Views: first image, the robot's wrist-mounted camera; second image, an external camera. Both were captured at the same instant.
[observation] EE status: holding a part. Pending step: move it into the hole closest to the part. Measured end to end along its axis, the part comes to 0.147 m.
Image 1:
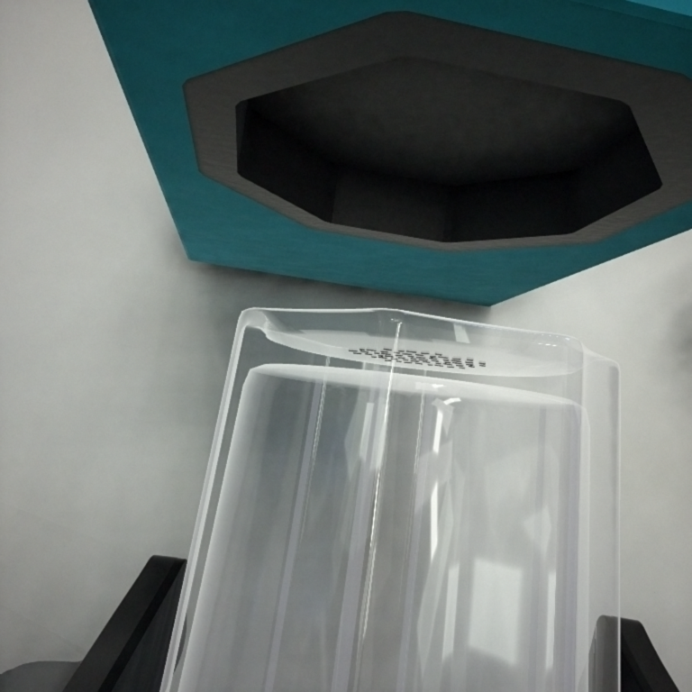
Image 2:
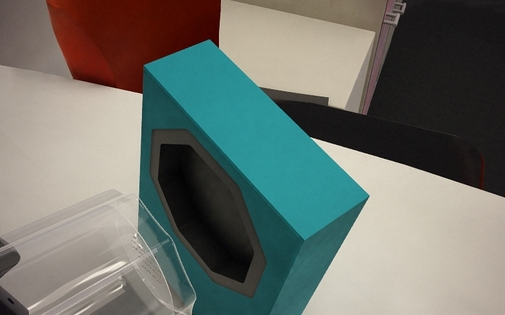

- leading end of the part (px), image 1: (417, 342)
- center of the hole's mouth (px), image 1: (433, 180)
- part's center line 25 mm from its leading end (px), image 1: (402, 478)
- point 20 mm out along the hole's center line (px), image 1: (421, 289)
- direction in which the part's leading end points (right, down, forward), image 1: [0.12, -0.99, 0.10]
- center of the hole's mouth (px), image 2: (201, 212)
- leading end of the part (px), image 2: (152, 254)
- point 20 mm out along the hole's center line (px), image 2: (165, 233)
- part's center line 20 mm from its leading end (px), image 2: (112, 277)
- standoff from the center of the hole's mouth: 28.5 mm
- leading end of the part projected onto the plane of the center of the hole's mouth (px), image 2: (203, 224)
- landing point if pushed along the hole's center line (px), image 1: (434, 195)

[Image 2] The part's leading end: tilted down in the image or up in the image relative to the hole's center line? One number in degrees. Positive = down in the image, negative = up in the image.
0

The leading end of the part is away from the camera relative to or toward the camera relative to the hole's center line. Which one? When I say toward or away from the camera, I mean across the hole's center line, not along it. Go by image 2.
away

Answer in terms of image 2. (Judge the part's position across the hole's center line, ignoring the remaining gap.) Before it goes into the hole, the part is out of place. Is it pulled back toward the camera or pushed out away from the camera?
Pushed out
